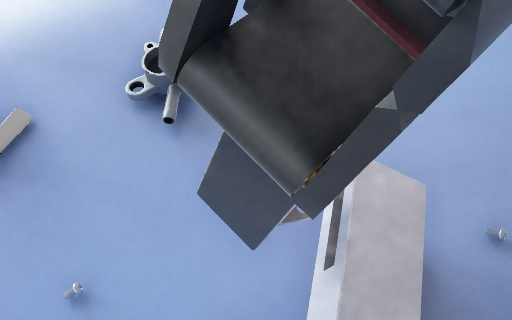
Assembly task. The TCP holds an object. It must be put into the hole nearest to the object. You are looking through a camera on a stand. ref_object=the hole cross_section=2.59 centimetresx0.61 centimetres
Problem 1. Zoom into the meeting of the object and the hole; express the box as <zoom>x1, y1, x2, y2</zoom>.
<zoom>260, 130, 430, 300</zoom>
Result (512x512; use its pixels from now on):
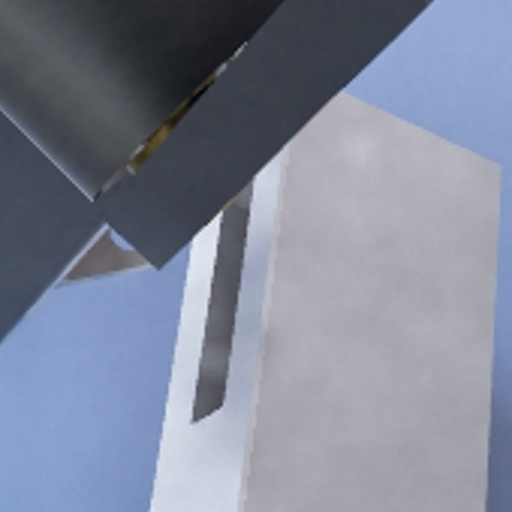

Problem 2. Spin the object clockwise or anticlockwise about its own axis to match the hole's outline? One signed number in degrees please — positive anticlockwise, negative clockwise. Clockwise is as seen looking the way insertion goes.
-1

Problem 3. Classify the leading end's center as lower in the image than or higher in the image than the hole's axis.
higher

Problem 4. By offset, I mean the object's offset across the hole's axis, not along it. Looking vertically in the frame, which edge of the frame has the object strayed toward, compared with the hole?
The top edge

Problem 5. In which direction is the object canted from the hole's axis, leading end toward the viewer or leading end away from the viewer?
toward

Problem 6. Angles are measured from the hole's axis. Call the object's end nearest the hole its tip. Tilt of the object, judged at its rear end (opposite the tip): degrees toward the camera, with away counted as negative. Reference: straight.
-20°

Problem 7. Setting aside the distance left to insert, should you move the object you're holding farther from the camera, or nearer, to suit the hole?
Farther

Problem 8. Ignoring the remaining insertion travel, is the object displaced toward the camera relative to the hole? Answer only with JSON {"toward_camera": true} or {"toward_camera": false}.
{"toward_camera": true}
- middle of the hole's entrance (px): (223, 295)
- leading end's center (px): (163, 250)
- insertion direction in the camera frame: [0.89, 0.39, 0.25]
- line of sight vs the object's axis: 88°
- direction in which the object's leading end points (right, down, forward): [0.93, 0.34, -0.09]
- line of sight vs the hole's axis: 67°
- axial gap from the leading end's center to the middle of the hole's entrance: 8 mm
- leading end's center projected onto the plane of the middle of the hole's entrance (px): (236, 280)
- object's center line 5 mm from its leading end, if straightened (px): (118, 230)
